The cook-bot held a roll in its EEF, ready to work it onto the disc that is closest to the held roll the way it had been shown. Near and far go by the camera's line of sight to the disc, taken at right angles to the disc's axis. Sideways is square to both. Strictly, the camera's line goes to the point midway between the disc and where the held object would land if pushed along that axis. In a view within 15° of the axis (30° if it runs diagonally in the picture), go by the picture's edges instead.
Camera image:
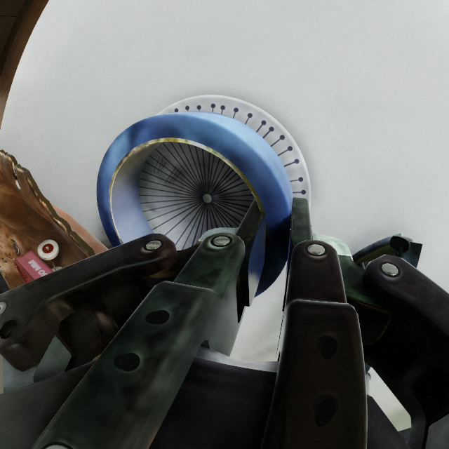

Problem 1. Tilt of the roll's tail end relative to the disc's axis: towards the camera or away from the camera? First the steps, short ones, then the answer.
If it were straight, the roll would be seen about 32° from end-on
It's seen about 34° from end-on
Its tail end leans 34 - 32 = 2° away from the camera, so its leading end points towards the camera
Final answer: away

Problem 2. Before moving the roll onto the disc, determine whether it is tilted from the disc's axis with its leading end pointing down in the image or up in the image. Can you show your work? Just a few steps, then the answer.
Leading end at (198, 206)
20 mm back along its center line: (180, 225)
If it were straight, that would be at (180, 223)
The difference has a component of 2.1 px down in the image
At about 2.28 px/mm, that's 2.1 / 2.28 = 0.9 mm
Its tail end leans asin(0.9 / 20) = 3° that way, so its leading end points up in the image
Final answer: up

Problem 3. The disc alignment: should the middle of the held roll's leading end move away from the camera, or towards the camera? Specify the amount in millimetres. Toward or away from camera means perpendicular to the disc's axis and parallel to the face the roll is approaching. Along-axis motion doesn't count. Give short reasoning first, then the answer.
Leading end at (198, 206), disc at (206, 198)
Gap along the axis ≈ 3.3 mm
Pushed straight on, it lands at (200, 204)
Its miss has a component of 8.3 px away from the camera
Scale that way ≈ 1.68 px/mm
Offset = 8.3 / 1.68 = 4.9 mm
Final answer: towards, 4.9 mm

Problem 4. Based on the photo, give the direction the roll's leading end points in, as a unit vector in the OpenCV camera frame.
[0.29, -0.48, 0.83]

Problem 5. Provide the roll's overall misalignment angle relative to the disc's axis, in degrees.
3°
